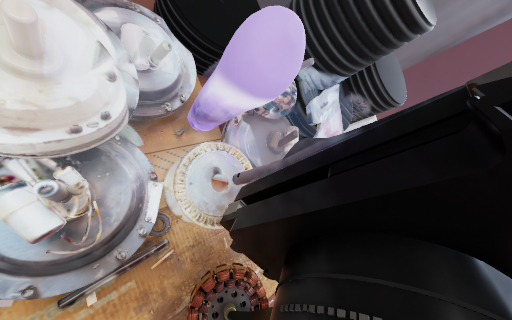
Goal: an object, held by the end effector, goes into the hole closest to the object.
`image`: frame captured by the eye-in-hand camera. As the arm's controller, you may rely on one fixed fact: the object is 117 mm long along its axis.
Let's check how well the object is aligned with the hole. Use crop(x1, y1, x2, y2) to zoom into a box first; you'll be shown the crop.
crop(180, 140, 280, 240)
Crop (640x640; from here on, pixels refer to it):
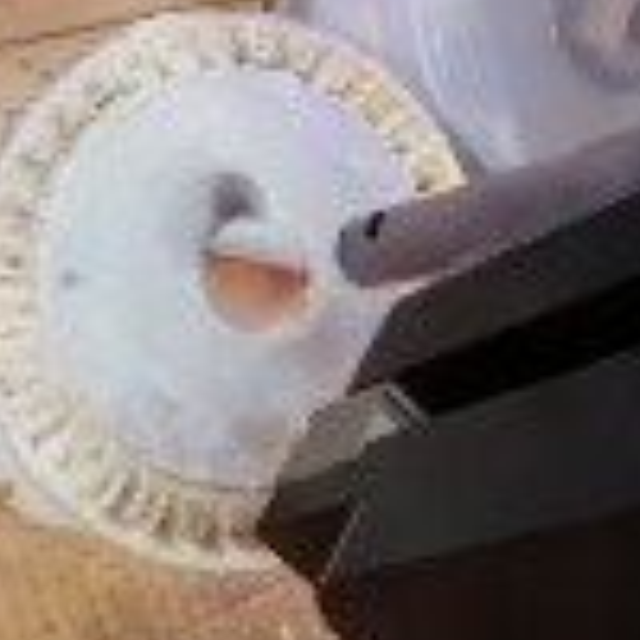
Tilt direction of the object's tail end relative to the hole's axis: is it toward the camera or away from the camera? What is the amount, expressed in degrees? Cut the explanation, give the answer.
0 degrees
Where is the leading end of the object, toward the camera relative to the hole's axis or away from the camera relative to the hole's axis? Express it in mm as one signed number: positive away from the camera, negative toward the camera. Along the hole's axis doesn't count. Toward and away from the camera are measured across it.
-7.4
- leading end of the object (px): (368, 253)
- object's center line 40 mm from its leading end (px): (490, 220)
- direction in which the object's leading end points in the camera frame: [-0.56, 0.21, 0.80]
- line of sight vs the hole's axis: 25 degrees
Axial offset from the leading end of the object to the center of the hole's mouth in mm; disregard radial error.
Hard to tell from this far: roughly 52 to 82 mm. A closer look would settle it.
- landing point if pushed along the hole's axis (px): (229, 286)
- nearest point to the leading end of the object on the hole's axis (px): (400, 241)
